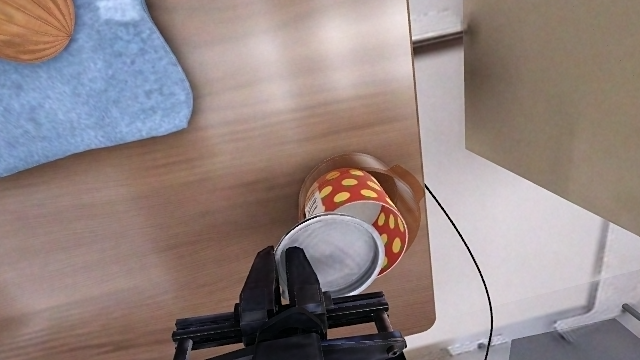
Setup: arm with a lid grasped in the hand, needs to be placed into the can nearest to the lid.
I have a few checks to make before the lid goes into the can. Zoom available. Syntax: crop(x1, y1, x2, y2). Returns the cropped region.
crop(170, 90, 440, 360)
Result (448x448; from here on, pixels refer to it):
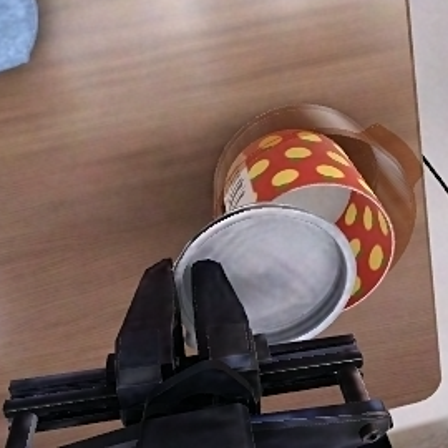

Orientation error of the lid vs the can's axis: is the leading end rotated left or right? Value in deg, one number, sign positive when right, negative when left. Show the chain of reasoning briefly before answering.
Leading end at [261, 268]
10 mm back along its center line: [265, 287]
If it were straight, that would be at [265, 285]
The difference has a component of 0.1 px right
At about 2.86 px/mm, that's 0.1 / 2.86 = 0.0 mm
Its back end leans asin(0.0 / 10) = 0° that way
Answer: 0

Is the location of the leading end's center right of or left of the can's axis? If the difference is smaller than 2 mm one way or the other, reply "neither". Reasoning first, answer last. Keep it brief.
Leading end at [261, 268], can at [316, 255]
Gap along the axis ≈ 5.2 mm
Pushed straight in, it lands at [259, 260]
Its miss has a component of 55.8 px left
Scale that way ≈ 2.66 px/mm
Offset = 55.8 / 2.66 = 21.0 mm
Answer: left

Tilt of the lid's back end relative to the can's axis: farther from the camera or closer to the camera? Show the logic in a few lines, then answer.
Leading end at [261, 268]
10 mm back along its center line: [265, 287]
If it were straight, that would be at [265, 285]
The difference has a component of 2.0 px farther from the camera
At about 2.32 px/mm, that's 2.0 / 2.32 = 0.9 mm
Its back end leans asin(0.9 / 10) = 5° that way, so its leading end points closer to the camera
Answer: farther

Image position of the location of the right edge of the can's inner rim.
[391, 231]

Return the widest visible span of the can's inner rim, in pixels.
158

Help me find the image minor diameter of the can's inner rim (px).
128

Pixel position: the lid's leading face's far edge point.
[280, 323]

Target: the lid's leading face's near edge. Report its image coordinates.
[238, 205]

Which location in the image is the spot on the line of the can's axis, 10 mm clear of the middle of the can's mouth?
[322, 271]

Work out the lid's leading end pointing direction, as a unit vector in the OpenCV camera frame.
[-0.15, -0.46, 0.87]

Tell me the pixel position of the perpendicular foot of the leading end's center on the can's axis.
[319, 263]
